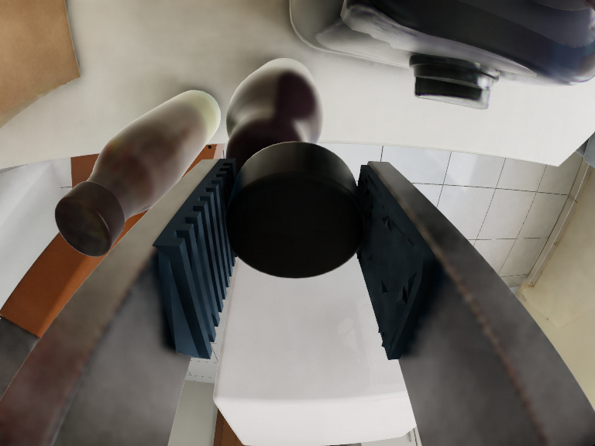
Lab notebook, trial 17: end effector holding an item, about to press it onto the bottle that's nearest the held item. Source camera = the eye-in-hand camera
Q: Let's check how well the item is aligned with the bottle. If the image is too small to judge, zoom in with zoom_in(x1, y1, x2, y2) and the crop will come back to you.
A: zoom_in(190, 100, 380, 290)
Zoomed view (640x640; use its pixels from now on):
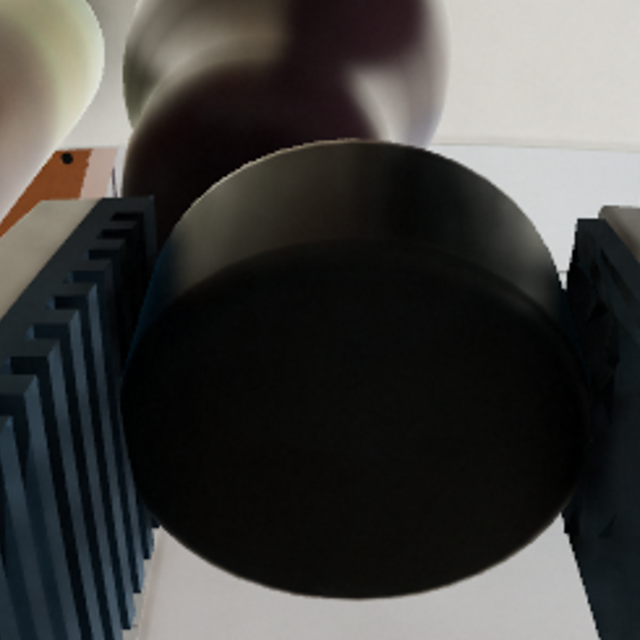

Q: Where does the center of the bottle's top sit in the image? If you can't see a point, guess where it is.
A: (248, 223)

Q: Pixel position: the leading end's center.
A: (355, 323)

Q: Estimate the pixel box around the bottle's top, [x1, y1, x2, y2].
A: [136, 114, 364, 322]

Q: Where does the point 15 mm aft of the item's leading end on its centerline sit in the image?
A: (355, 459)

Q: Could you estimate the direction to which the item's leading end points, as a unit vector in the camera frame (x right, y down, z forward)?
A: [0.00, -0.66, 0.75]

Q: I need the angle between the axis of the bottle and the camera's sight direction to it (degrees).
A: 25°

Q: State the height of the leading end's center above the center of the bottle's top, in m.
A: 0.0179 m

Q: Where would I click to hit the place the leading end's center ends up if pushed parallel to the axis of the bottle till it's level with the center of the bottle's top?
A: (355, 226)

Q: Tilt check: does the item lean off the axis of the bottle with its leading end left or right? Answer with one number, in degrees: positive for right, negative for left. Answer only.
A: -1

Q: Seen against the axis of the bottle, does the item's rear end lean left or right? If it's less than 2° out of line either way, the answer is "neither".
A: neither

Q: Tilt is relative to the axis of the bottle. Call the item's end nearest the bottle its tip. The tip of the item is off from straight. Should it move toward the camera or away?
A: away

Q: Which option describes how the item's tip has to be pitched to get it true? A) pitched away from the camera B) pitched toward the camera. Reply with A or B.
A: A
